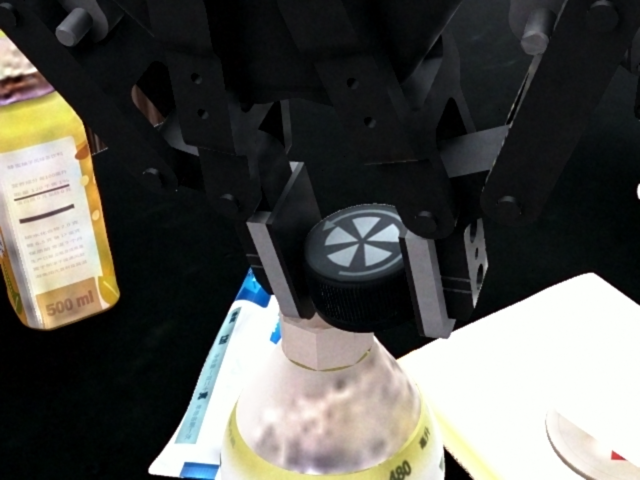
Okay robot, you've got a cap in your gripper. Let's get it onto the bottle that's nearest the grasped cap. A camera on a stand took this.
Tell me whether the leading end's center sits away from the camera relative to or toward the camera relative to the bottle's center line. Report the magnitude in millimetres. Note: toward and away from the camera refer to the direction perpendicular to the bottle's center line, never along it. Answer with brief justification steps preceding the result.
Leading end at [372, 288], bottle at [325, 303]
Gap along the axis ≈ 9.1 mm
Pushed straight on, it lands at [372, 316]
Its miss has a component of 14.2 px toward the camera
Scale that way ≈ 2.31 px/mm
Offset = 14.2 / 2.31 = 6.1 mm
Final answer: 6.1 mm toward
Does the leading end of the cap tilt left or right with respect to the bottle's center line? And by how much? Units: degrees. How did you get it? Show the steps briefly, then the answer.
Leading end at [372, 288]
10 mm back along its center line: [366, 259]
If it were straight, that would be at [372, 256]
The difference has a component of 6.3 px left
At about 4.01 px/mm, that's 6.3 / 4.01 = 1.6 mm
Its upper end leans asin(1.6 / 10) = 9° that way, so its leading end points right
Final answer: 9 deg right
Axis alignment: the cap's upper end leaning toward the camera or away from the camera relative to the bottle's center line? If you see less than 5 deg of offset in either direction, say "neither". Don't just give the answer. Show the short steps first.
If it were straight, the cap would be seen about 54° from end-on
It's seen about 47° from end-on
Its upper end leans 54 - 47 = 7° toward the camera, so its leading end points away from the camera
Final answer: Toward
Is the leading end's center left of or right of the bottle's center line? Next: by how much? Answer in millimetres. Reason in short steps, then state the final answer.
Leading end at [372, 288], bottle at [325, 303]
Gap along the axis ≈ 9.1 mm
Pushed straight on, it lands at [372, 316]
Its miss has a component of 47.3 px right
Scale that way ≈ 3.78 px/mm
Offset = 47.3 / 3.78 = 12.5 mm
Final answer: 12.5 mm right
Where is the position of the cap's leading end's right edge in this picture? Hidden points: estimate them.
[434, 279]
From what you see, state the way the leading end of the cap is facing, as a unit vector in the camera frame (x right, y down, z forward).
[0.20, 0.75, 0.63]
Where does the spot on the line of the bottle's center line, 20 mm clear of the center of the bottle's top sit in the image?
[322, 240]
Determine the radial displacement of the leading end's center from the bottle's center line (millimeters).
13.9
